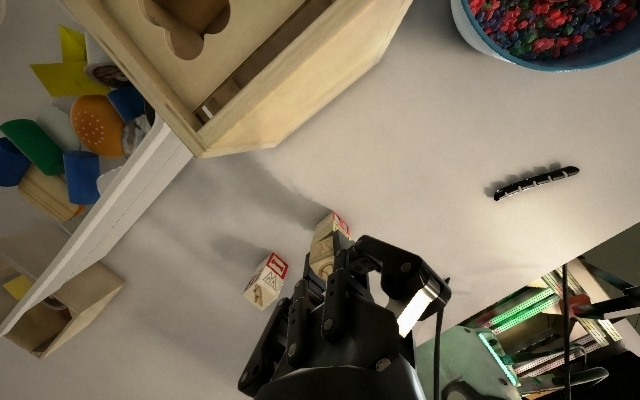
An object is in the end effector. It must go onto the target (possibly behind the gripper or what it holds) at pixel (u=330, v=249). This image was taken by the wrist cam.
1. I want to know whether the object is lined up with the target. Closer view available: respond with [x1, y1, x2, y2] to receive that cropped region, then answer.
[290, 200, 390, 300]
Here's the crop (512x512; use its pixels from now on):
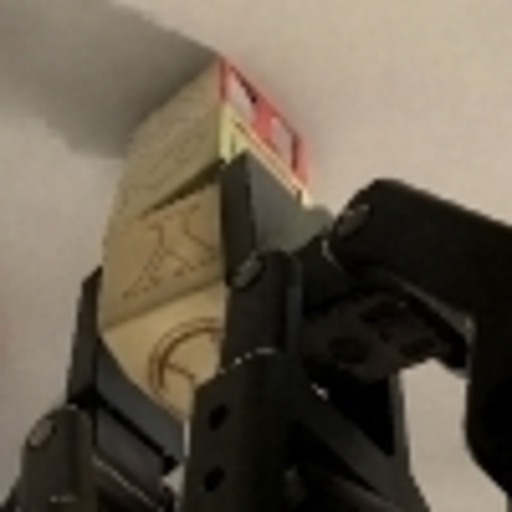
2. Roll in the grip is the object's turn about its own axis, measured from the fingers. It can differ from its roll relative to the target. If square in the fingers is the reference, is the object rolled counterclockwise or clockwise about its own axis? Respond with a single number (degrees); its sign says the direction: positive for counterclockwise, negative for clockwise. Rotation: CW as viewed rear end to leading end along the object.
-15.8
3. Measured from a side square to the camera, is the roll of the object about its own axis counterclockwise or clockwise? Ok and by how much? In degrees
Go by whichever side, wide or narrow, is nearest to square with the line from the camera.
Counterclockwise, 23.3°
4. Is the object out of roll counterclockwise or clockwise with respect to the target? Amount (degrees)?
Clockwise, 14.2°
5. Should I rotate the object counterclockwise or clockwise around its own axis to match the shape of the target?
Counterclockwise
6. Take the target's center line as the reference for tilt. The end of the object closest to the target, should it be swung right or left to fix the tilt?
It should be swung right.
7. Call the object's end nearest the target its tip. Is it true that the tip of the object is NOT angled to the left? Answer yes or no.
no
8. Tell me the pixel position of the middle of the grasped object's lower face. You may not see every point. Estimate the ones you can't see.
(209, 259)
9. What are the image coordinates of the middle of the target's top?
(208, 254)
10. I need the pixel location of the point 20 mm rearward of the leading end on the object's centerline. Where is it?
(214, 323)
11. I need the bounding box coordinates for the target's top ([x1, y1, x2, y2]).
[99, 154, 319, 348]
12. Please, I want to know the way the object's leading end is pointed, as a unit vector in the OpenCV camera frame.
[0.01, -0.34, 0.94]
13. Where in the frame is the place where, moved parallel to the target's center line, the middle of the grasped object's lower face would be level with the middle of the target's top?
(209, 253)
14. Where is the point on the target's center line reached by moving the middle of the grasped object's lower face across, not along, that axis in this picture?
(208, 260)
